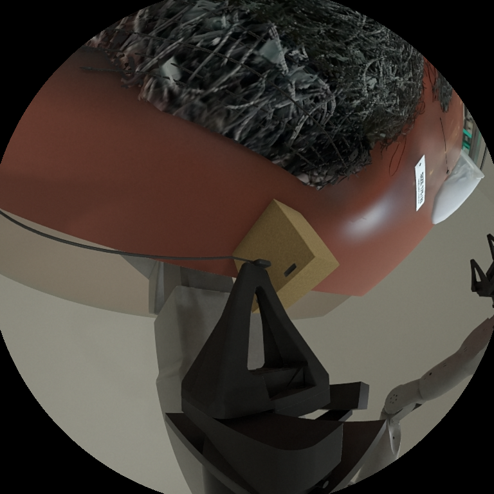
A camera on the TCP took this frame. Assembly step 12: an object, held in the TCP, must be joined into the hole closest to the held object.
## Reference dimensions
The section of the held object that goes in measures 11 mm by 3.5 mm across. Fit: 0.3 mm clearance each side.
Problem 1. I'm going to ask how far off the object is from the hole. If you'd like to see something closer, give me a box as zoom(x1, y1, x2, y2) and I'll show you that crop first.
zoom(190, 200, 310, 320)
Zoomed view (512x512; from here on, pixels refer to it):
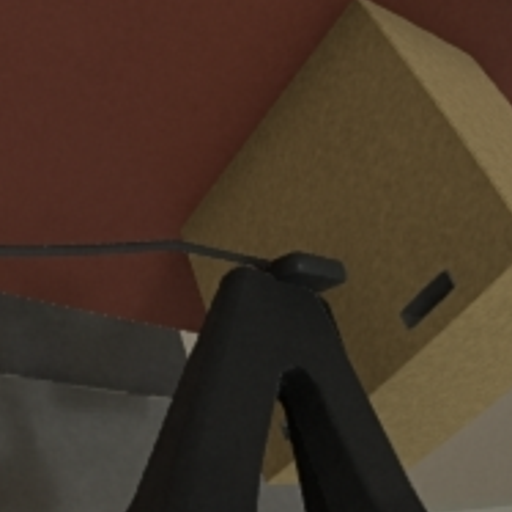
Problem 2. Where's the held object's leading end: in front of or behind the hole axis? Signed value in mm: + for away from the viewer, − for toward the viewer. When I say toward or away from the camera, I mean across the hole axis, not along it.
0.0
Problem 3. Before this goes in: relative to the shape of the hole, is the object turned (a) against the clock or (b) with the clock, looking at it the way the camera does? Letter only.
b
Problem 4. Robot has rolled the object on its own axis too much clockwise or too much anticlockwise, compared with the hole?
clockwise
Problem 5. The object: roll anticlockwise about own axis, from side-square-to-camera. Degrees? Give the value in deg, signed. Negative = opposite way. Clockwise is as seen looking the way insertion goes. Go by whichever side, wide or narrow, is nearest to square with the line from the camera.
24.3
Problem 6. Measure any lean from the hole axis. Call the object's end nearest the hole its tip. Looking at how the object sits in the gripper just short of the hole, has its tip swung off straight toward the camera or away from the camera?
Its tip has swung 3.3° away from the camera.
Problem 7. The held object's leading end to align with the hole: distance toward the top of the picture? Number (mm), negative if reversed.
0.2
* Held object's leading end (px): x=323, y=282
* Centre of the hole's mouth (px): x=427, y=300
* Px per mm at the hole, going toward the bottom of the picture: 6.0
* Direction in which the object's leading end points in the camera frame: [0.76, 0.20, 0.62]
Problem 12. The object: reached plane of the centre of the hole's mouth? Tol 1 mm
No
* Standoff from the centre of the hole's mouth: 23.9 mm
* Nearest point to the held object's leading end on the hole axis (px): x=324, y=280
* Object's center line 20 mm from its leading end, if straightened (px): x=211, y=260
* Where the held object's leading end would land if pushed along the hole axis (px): x=426, y=301
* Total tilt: 3.3°
